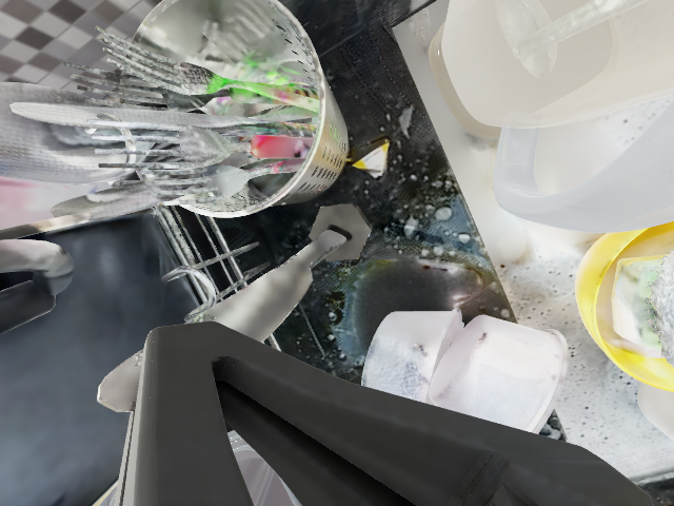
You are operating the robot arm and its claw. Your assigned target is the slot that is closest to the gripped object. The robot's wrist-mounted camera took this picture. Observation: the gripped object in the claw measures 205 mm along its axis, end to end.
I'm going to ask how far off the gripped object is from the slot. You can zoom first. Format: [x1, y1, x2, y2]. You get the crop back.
[290, 180, 400, 290]
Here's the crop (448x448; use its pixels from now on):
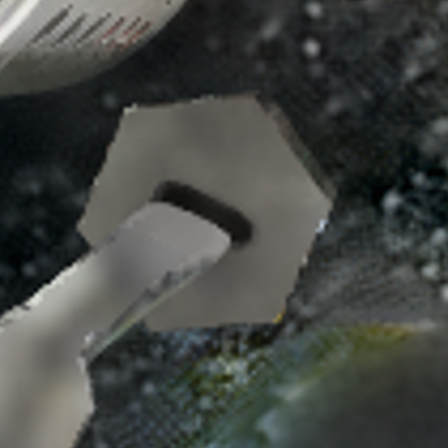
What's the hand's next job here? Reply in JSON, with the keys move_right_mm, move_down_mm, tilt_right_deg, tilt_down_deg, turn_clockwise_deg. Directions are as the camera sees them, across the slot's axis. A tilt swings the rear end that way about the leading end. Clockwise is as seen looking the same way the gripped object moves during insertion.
{"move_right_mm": -1.3, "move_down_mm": 1.4, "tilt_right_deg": 0, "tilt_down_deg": -1, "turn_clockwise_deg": 0}
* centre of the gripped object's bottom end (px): [194, 220]
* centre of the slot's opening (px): [201, 216]
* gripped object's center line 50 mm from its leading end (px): [146, 263]
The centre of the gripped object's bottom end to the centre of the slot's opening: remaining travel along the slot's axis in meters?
Can't tell exactly when looking along the axis: about 0.0090 to 0.0360 m. A look from the side would help.
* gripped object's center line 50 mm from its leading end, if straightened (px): [149, 259]
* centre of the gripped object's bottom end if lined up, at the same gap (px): [188, 227]
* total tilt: 1°
